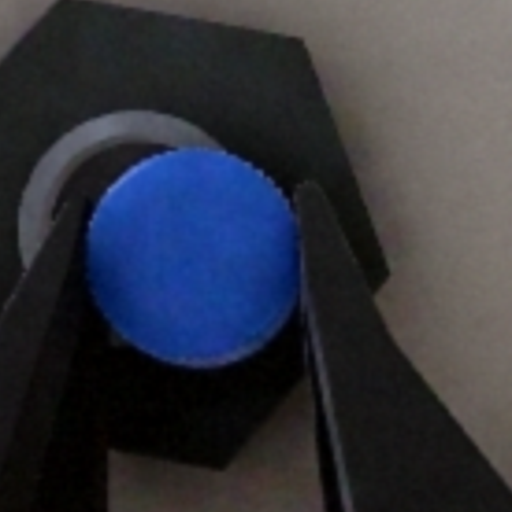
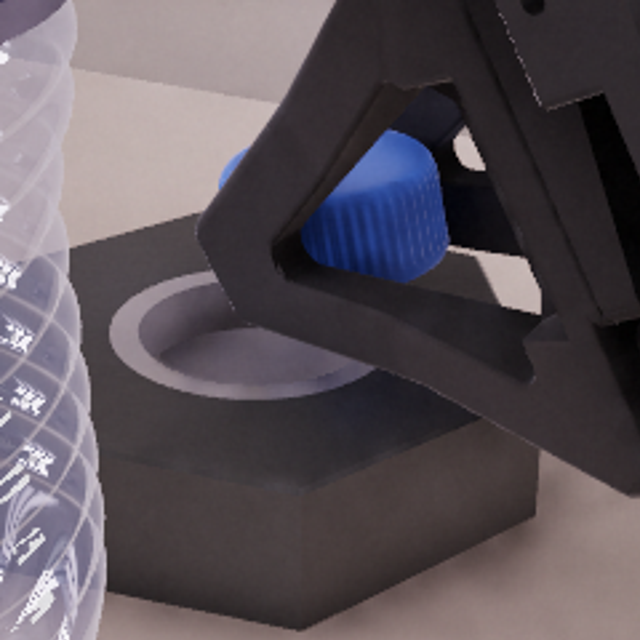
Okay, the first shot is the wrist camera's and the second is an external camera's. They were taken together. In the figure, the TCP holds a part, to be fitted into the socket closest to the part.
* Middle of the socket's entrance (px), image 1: x=134, y=228
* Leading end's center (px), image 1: x=199, y=265
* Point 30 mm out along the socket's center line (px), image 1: x=110, y=212
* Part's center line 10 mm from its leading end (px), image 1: x=192, y=254
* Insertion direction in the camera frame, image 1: [-0.06, 0.16, 0.98]
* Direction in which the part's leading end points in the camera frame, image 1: [0.01, 0.29, 0.96]
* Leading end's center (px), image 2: x=340, y=251
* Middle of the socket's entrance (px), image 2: x=255, y=330
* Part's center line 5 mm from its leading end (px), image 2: x=335, y=218
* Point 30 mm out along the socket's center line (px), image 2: x=250, y=126
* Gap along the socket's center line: 10.5 mm
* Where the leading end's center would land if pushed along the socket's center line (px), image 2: x=340, y=317
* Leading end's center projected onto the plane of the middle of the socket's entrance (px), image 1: x=201, y=266

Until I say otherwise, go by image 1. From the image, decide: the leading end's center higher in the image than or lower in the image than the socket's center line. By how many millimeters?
Lower, 5.9 mm

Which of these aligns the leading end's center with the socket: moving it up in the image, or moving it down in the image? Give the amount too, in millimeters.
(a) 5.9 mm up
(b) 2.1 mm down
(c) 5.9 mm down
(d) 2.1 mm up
a

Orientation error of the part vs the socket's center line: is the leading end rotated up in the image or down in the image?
Down

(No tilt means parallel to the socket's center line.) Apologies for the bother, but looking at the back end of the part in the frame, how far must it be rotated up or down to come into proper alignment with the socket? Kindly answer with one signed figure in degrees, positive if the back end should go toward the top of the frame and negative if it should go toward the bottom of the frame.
-7°

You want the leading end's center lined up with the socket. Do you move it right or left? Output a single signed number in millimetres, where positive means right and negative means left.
-10.5

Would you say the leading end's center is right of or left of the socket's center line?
Right

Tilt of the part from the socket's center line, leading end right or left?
Right

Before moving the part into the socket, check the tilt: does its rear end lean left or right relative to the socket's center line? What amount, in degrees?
Left, 4 degrees

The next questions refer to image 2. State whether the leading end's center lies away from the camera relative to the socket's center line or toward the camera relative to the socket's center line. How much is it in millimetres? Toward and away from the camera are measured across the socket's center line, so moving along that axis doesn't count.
Away, 3.9 mm

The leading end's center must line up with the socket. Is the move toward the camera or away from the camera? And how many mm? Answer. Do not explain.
Toward, 3.9 mm
